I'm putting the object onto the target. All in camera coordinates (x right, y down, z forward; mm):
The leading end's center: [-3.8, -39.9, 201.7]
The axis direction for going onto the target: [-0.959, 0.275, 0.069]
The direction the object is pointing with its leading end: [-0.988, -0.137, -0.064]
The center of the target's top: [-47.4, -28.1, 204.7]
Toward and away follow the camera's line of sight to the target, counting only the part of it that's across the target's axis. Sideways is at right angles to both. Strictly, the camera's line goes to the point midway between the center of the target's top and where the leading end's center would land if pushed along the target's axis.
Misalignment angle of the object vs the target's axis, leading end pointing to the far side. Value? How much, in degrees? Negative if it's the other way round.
-3
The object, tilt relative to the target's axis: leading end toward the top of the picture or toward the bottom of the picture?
Up
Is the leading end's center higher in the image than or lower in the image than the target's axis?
Lower
